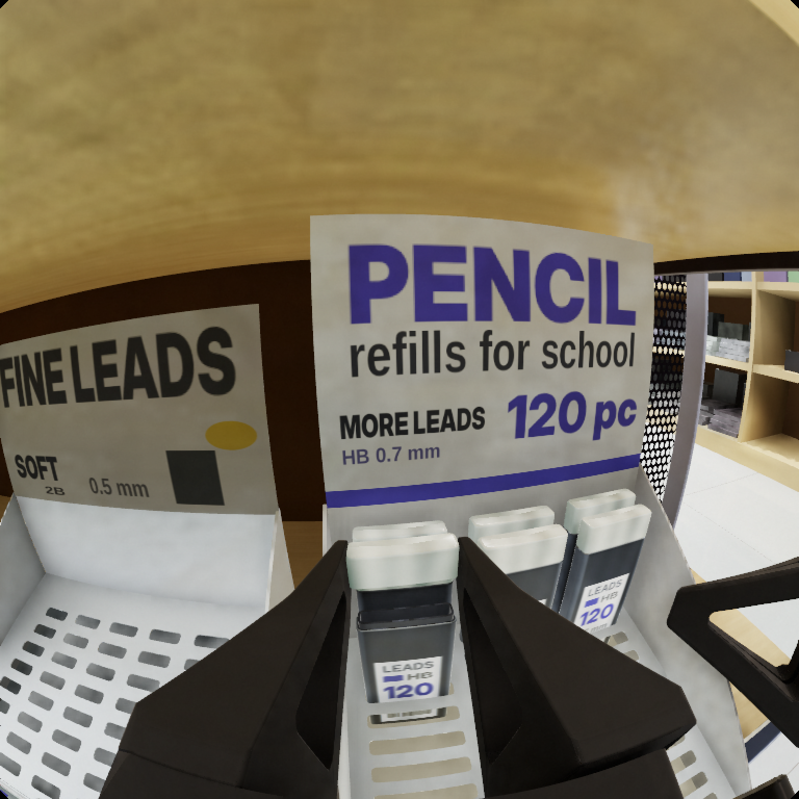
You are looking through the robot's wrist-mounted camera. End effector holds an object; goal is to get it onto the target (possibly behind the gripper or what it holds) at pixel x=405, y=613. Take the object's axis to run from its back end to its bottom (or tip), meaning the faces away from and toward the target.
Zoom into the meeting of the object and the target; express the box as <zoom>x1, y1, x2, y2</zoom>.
<zoom>320, 470, 490, 640</zoom>
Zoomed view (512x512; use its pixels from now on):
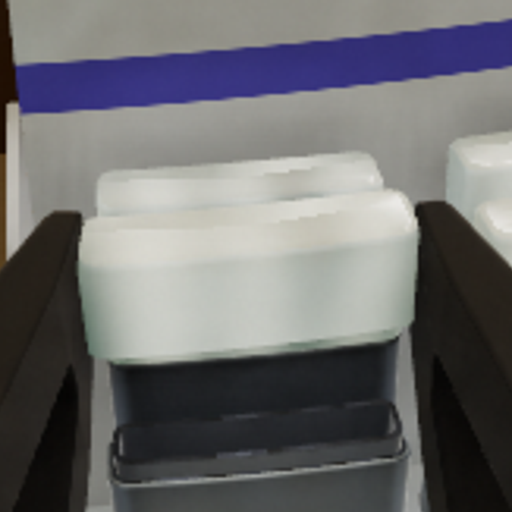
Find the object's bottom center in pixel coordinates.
(251, 322)
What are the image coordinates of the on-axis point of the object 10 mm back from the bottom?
(247, 243)
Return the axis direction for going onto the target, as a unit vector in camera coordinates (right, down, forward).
[0.02, 0.98, 0.22]
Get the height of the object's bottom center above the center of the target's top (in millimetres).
16 mm
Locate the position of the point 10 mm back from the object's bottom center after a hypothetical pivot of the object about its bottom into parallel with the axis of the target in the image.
(249, 241)
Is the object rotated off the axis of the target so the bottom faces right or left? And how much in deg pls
Right, 1 degree
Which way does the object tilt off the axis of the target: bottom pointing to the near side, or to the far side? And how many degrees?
Far side, 2 degrees
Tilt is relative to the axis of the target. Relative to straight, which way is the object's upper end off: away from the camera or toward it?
Its upper end is off toward the camera.
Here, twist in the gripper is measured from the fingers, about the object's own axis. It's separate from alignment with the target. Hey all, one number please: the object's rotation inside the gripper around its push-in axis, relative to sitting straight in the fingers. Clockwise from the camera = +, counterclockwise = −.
-6°
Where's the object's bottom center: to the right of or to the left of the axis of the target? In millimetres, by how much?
Left, 1 mm
